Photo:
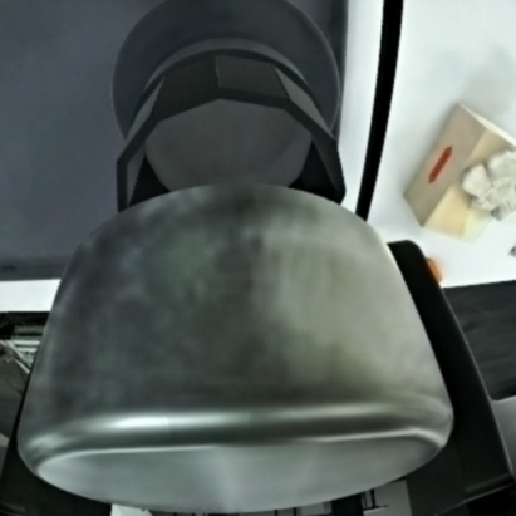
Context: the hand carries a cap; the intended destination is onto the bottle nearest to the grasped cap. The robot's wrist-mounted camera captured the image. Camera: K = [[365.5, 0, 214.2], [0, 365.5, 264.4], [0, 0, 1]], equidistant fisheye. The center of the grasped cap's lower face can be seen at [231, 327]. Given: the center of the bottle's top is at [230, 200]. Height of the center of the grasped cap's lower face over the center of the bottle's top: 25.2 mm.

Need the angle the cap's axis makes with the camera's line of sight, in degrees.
56°
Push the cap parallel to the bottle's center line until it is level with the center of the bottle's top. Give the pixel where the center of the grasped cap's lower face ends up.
[227, 218]
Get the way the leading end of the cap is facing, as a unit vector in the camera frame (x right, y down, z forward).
[-0.02, -0.71, 0.70]
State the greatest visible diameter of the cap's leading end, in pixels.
337 px
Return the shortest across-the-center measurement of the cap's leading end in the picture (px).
214 px
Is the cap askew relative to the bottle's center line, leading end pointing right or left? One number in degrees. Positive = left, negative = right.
1
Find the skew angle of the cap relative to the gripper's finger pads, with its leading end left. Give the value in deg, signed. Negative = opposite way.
2
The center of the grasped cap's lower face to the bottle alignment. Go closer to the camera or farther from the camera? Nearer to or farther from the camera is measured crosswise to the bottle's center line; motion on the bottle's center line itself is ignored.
closer
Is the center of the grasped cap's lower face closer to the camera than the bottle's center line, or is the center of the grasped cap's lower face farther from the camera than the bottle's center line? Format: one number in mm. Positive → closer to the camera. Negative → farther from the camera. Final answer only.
-4.2
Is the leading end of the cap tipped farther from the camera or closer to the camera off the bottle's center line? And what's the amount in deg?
farther, 1°
